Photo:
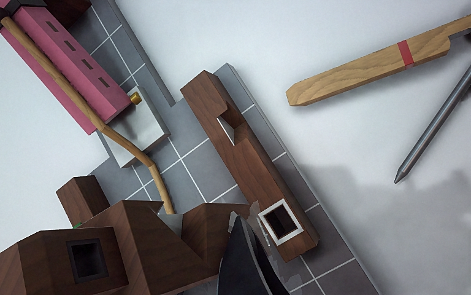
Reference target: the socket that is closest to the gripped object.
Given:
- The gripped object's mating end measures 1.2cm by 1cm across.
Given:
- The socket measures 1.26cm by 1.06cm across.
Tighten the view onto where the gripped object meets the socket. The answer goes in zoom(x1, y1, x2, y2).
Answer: zoom(210, 160, 340, 290)
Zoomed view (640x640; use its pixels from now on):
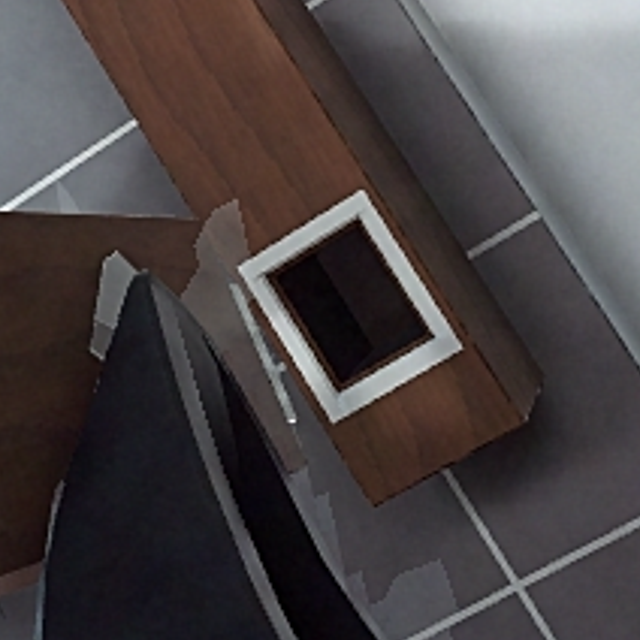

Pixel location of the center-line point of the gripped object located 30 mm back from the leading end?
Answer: [72, 401]

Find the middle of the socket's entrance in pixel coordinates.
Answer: [347, 306]

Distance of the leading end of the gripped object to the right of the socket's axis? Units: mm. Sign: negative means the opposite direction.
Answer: -4

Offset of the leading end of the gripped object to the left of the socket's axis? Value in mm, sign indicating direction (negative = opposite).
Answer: 4

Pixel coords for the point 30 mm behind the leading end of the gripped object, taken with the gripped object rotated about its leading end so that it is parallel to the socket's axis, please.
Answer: [106, 477]

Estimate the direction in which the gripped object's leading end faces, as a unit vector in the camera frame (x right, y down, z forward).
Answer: [0.42, 0.16, 0.89]

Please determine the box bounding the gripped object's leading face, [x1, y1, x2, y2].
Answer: [166, 293, 300, 451]

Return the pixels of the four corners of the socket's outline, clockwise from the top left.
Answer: [266, 276], [357, 220], [432, 337], [337, 393]

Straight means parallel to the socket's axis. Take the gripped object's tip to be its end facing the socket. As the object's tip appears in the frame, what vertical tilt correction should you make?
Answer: Tip tilted up

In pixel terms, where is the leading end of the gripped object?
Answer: [231, 372]

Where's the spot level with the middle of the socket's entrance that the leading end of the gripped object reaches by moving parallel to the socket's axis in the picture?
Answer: [310, 305]

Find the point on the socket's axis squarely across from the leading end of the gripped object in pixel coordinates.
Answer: [274, 374]

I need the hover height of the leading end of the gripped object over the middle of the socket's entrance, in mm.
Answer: 28 mm

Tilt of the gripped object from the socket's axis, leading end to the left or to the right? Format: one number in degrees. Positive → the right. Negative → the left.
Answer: 5.2

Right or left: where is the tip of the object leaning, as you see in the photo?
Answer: right
